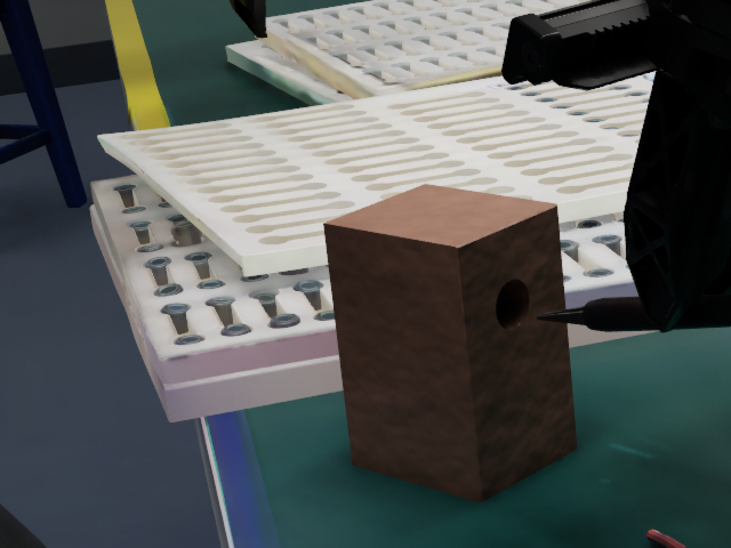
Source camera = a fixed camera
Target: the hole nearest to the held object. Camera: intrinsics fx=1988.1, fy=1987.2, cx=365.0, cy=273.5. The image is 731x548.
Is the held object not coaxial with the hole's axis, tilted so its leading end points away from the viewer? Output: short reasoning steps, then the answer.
If it were straight, the held object would be seen about 51° from end-on
It's seen about 39° from end-on
Its tail end leans 51 - 39 = 12° toward the viewer, so its leading end points away from the viewer
So: yes
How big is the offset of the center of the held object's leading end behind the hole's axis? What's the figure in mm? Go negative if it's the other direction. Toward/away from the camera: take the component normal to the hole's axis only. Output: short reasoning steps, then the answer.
Leading end at [538, 316], hole at [512, 304]
Gap along the axis ≈ 10.2 mm
Pushed straight in, it lands at [510, 311]
Its miss has a component of 1.3 px toward the viewer
Scale that way ≈ 2.3 px/mm
Offset = 1.3 / 2.3 = 0.6 mm
So: -0.6
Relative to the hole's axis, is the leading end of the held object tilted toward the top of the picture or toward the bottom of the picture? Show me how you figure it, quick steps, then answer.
Leading end at [538, 316]
50 mm back along its center line: [664, 312]
If it were straight, that would be at [689, 347]
The difference has a component of 29.2 px toward the top of the picture
At about 3.95 px/mm, that's 29.2 / 3.95 = 7.4 mm
Its tail end leans asin(7.4 / 50) = 9° that way, so its leading end points toward the bottom of the picture
So: down
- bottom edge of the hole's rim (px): [507, 329]
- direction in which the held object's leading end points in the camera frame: [-0.56, 0.04, 0.83]
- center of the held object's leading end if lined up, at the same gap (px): [541, 310]
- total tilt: 15 degrees
